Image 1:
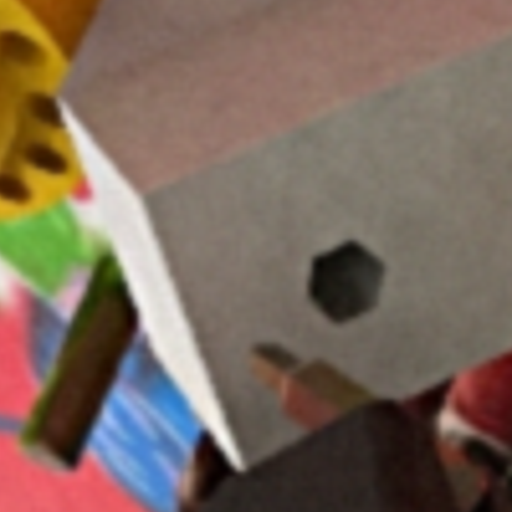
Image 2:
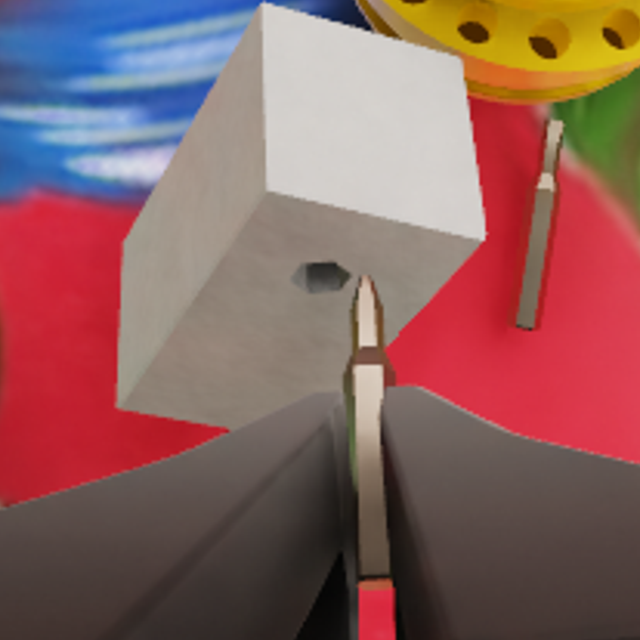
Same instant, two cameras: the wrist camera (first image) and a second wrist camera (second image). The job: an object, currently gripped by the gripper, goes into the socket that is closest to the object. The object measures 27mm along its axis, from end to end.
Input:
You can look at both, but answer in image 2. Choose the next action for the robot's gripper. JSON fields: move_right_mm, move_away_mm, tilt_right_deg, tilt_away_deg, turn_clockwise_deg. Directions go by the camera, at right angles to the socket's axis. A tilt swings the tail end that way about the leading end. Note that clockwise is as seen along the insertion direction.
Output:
{"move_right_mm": -4.0, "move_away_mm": 6.8, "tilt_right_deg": 1, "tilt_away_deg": -7, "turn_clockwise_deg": 0}
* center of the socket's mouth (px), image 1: (345, 282)
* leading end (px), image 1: (255, 352)
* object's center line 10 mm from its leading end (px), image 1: (322, 400)
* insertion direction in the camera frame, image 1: [-0.28, -0.30, 0.91]
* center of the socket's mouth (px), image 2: (320, 277)
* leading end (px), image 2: (365, 277)
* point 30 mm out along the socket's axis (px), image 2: (335, 584)
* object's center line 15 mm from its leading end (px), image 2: (372, 442)
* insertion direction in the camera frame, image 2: [-0.01, -0.80, 0.60]
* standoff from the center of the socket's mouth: 4.7 mm
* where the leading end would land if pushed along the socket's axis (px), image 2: (362, 232)
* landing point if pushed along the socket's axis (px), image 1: (233, 325)

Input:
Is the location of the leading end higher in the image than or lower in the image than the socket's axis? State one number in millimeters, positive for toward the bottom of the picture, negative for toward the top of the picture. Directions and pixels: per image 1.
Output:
+2.1

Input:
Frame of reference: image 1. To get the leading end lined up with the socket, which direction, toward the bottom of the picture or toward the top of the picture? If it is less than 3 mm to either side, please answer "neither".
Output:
neither
